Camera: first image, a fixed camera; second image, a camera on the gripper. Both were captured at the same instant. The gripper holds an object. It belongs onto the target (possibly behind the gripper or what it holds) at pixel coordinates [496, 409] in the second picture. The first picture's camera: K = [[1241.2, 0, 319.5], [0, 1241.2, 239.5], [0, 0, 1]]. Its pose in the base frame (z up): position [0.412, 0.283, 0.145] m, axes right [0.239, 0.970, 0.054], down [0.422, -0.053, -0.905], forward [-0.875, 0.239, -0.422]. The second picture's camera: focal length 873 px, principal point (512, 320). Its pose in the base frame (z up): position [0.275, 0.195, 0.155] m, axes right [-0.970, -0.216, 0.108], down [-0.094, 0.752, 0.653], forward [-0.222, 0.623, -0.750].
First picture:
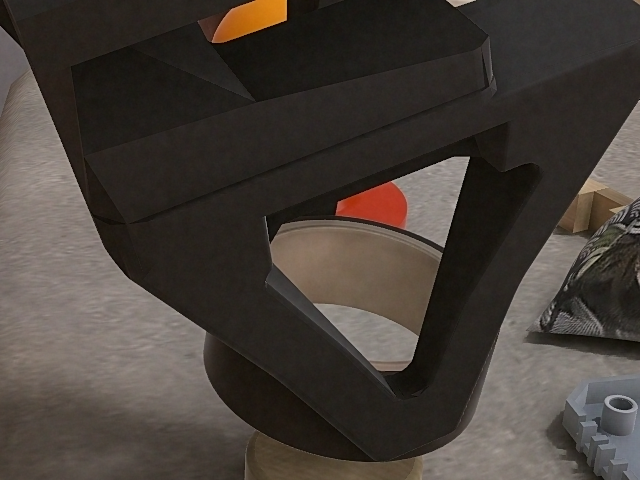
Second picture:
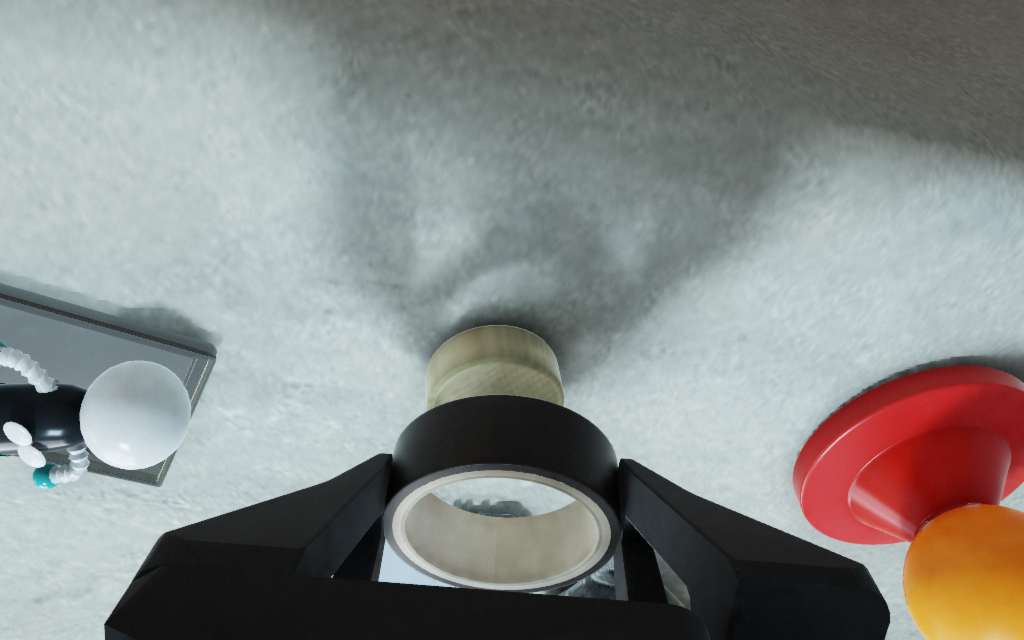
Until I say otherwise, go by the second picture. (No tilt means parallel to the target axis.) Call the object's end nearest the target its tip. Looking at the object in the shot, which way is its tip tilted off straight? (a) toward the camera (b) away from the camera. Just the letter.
a

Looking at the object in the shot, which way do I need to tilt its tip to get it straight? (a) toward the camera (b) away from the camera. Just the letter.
b

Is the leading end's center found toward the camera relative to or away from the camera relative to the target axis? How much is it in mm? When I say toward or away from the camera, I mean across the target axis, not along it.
away, 0.3 mm

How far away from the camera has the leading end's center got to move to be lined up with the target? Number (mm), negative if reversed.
-0.3
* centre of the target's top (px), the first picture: (335, 450)
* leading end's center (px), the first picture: (341, 368)
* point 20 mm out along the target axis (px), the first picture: (341, 354)
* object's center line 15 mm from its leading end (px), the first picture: (357, 298)
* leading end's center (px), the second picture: (504, 467)
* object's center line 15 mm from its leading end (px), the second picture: (501, 526)
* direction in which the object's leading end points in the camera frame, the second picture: [0.04, -0.70, 0.72]
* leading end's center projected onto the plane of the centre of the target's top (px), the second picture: (497, 410)
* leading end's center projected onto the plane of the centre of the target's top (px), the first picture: (335, 449)
